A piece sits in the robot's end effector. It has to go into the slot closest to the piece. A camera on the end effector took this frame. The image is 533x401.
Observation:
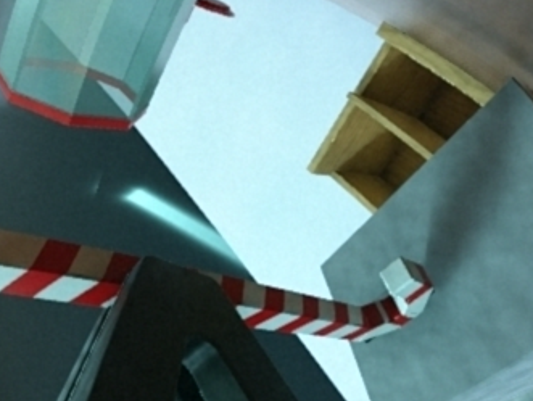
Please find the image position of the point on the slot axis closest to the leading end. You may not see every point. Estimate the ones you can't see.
(379, 302)
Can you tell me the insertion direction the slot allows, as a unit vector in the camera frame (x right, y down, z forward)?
[0.83, 0.05, 0.55]
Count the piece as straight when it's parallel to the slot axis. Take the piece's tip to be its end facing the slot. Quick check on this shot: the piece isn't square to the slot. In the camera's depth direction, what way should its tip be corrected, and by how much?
Toward the camera, 8.5°
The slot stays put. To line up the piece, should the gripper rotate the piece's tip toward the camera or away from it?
Rotate the tip 8.5° toward the camera.
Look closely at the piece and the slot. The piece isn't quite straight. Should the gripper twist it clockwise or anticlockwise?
clockwise
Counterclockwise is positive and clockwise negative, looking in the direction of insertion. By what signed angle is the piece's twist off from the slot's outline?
+2.5°
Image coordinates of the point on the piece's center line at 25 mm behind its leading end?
(350, 294)
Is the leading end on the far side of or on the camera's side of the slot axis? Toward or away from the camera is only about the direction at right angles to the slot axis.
Camera's side
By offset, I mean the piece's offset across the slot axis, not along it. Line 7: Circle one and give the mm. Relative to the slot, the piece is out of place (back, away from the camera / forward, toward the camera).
Forward, toward the camera, 9.3 mm
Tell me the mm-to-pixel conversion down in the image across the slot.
3.6
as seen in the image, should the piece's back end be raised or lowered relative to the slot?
it should be lowered.
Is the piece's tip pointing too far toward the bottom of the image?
Yes
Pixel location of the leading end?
(405, 309)
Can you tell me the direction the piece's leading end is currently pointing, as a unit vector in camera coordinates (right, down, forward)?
[0.73, 0.10, 0.67]
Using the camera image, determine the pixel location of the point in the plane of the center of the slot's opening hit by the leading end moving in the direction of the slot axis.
(419, 311)
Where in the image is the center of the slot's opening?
(392, 304)
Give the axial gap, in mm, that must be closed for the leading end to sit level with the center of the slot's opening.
5.7 mm
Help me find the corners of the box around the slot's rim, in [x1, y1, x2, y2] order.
[354, 261, 435, 344]
